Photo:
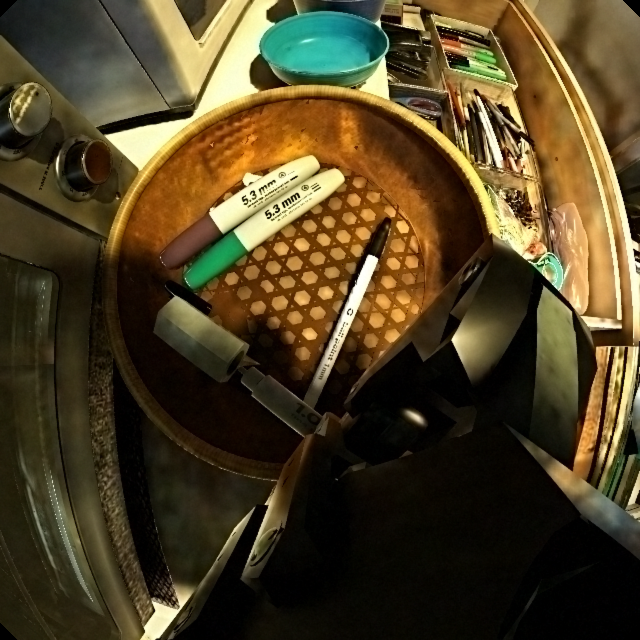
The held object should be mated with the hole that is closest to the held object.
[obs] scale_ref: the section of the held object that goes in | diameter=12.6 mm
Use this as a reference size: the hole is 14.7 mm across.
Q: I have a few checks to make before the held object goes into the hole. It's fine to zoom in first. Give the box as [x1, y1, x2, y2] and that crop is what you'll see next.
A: [190, 330, 320, 460]
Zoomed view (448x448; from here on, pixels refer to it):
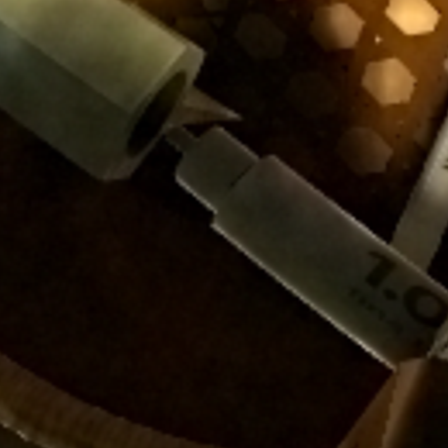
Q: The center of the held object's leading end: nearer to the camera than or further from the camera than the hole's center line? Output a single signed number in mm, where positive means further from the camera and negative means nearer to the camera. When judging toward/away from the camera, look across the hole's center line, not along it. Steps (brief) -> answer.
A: Leading end at x=169, y=128, hole at x=156, y=115
Gap along the axis ≈ 3.0 mm
Pushed straight in, it lands at x=151, y=115
Its miss has a component of 4.0 px nearer to the camera
Scale that way ≈ 1.68 px/mm
Offset = 4.0 / 1.68 = 2.4 mm
Answer: -2.4
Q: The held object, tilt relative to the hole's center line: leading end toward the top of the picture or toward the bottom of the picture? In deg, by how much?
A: up, 7°
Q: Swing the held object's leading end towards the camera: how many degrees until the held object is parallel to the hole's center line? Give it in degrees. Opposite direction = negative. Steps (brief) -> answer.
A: If it were straight, the held object would be seen about 78° from end-on
It's seen about 71° from end-on
Its tail end leans 78 - 71 = 7° nearer to the camera, so its leading end points further from the camera
Answer: +7
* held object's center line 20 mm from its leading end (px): x=281, y=224
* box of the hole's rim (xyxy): [124, 69, 187, 160]
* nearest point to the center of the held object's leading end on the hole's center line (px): x=174, y=127
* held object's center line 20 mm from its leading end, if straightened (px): x=294, y=212
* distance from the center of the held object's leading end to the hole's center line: 2.4 mm
